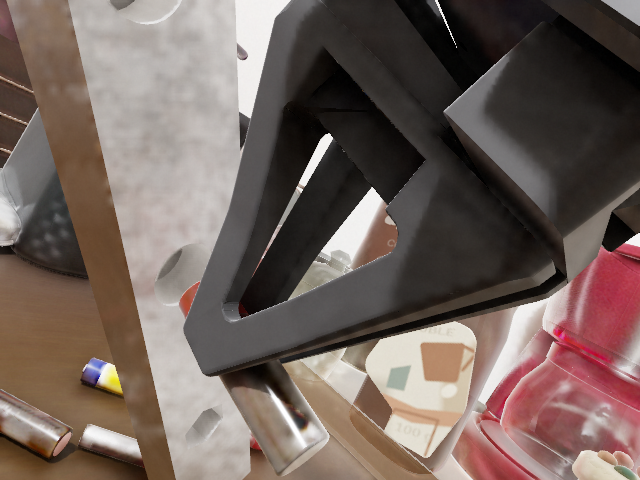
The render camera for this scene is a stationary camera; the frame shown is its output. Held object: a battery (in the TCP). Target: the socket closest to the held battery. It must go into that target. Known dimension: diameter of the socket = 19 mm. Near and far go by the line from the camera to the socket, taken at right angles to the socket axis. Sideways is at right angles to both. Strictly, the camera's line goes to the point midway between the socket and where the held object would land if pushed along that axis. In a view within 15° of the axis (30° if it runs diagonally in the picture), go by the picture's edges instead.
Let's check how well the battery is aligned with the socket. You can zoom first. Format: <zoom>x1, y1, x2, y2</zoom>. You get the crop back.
<zoom>70, 130, 410, 470</zoom>
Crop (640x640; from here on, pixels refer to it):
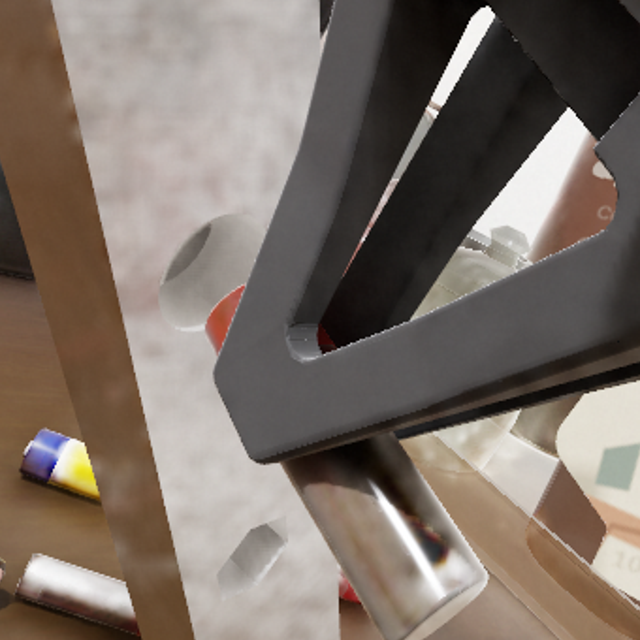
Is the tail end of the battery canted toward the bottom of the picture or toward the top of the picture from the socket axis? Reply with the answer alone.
down
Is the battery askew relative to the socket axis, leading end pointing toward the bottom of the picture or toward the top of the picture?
up
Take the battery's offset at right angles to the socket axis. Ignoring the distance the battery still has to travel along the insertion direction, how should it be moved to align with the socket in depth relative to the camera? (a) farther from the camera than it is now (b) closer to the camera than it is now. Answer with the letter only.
b
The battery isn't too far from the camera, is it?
Yes, it is.
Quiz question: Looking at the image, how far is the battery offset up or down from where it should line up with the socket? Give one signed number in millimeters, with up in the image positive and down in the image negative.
-1 mm
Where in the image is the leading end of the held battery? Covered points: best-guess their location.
(245, 302)
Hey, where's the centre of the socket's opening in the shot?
(216, 273)
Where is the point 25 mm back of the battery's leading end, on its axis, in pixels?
(334, 443)
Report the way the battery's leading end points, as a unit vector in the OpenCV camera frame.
[-0.58, -0.68, 0.45]
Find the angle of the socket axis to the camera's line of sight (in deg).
50°
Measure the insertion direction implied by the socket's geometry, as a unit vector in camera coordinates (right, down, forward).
[-0.77, -0.42, 0.48]
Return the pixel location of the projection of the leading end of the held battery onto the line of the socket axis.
(241, 291)
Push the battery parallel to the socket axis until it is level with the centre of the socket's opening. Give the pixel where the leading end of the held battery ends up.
(220, 284)
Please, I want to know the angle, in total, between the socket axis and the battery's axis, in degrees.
19°
